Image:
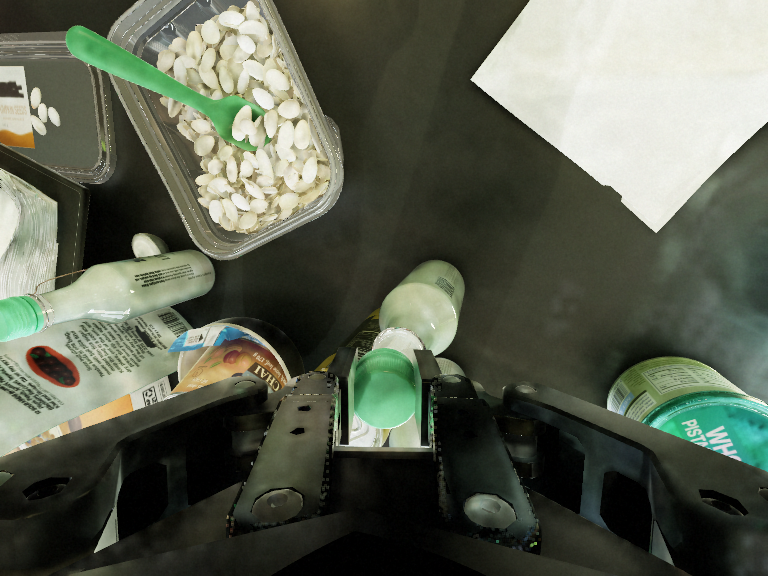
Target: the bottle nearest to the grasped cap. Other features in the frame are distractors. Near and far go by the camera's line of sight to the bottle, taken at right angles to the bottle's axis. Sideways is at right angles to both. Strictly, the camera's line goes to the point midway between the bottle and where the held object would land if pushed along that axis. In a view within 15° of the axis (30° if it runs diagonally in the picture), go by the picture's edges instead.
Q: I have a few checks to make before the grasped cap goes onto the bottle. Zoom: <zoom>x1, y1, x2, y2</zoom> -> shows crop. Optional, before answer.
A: <zoom>310, 310, 430, 430</zoom>
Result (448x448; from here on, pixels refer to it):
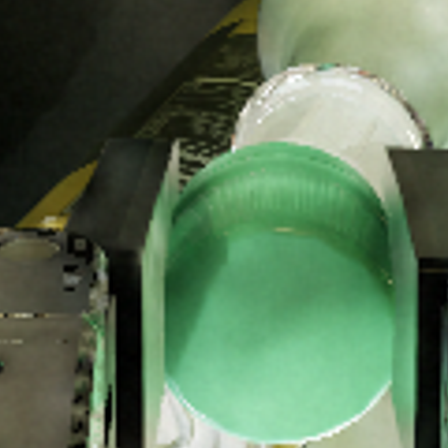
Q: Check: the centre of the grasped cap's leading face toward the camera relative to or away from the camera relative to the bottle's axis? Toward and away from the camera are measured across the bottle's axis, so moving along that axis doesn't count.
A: Toward
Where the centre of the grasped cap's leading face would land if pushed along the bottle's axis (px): [300, 208]
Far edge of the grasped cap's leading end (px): [230, 336]
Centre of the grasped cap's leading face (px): [279, 245]
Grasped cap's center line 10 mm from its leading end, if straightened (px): [253, 290]
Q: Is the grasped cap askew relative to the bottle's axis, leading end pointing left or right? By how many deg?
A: 13° left
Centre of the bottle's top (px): [300, 221]
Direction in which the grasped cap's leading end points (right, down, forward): [0.01, -0.26, 0.97]
